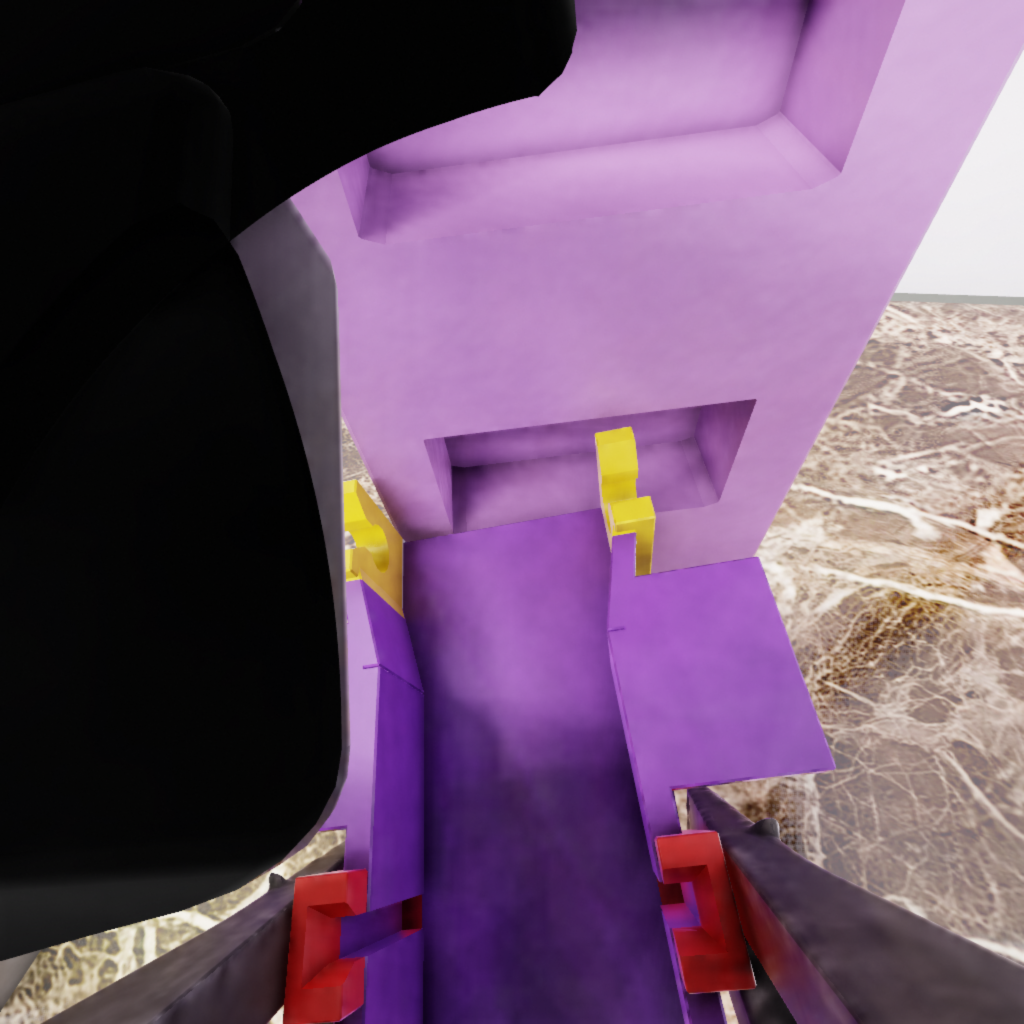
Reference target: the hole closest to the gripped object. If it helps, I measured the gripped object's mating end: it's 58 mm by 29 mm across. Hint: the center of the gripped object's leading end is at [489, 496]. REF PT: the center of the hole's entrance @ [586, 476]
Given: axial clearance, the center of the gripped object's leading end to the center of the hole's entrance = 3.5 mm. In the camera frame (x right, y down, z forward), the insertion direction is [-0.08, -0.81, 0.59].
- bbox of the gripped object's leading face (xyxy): [323, 425, 631, 550]

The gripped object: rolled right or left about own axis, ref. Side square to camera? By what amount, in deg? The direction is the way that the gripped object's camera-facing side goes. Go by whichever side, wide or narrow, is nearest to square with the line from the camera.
10° left

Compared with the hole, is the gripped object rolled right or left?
left

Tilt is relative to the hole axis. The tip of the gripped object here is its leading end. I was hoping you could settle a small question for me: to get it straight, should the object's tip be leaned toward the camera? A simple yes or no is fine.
No
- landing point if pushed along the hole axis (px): [488, 483]
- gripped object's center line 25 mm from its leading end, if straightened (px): [497, 606]

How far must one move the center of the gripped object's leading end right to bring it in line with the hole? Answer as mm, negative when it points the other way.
21
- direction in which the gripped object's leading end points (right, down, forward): [-0.10, -0.85, 0.51]
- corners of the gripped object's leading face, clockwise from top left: [323, 484], [631, 425], [630, 506], [382, 550]

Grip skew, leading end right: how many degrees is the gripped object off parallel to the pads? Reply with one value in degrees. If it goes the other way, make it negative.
-1
